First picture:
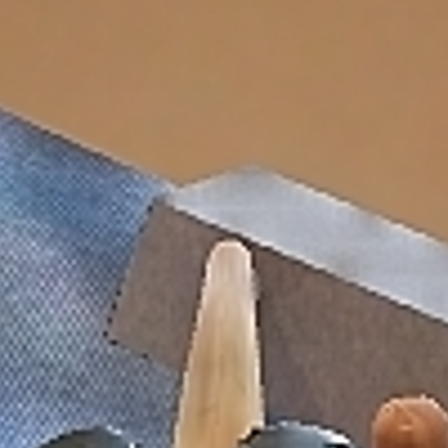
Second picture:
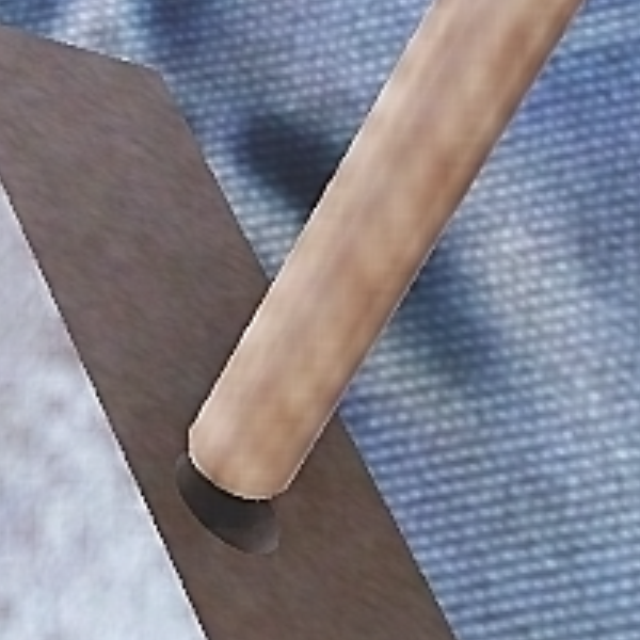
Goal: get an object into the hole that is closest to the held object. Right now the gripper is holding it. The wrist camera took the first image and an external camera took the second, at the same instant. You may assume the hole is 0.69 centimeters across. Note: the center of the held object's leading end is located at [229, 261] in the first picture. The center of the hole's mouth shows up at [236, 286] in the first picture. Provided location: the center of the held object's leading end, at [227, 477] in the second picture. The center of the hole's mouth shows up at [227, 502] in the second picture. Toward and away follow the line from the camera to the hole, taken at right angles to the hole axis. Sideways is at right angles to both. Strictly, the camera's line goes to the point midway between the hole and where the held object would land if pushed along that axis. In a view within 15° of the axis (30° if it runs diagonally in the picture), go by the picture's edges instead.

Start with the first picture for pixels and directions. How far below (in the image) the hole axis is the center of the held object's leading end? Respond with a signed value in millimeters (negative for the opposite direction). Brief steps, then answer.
Leading end at [229, 261], hole at [236, 286]
Gap along the axis ≈ 3.2 mm
Pushed straight in, it lands at [235, 258]
Its miss has a component of 24.8 px toward the top of the picture
Scale that way ≈ 7.53 px/mm
Offset = 24.8 / 7.53 = 3.3 mm
=> -3.3

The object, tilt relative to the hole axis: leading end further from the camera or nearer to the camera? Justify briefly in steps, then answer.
Leading end at [229, 261]
50 mm back along its center line: [227, 315]
If it were straight, that would be at [124, 311]
The difference has a component of 88.8 px nearer to the camera
At about 8.51 px/mm, that's 88.8 / 8.51 = 10.4 mm
Its rear end leans asin(10.4 / 50) = 12° that way, so its leading end points further from the camera
=> Further

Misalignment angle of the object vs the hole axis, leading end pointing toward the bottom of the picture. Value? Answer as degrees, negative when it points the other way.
-6
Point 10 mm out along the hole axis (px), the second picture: [346, 385]
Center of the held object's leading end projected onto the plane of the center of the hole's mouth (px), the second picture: [190, 513]

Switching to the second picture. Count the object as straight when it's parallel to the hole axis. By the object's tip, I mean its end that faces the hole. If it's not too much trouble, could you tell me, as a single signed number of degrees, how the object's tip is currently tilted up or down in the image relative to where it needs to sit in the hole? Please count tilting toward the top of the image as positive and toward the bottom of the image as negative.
-13°

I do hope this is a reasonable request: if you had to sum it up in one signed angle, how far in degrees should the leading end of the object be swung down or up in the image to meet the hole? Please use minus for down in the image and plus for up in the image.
+13°
